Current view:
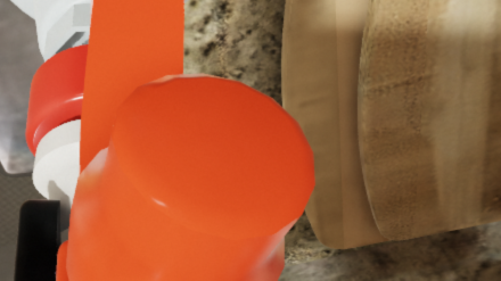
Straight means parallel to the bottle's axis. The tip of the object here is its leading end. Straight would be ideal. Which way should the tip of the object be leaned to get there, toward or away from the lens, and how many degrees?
Away from the lens, 12°
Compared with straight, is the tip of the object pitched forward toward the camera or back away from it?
The tip is pitched forward toward the camera.
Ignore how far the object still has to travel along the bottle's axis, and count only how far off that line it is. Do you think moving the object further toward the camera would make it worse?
No
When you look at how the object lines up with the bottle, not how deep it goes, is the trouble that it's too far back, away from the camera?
Yes
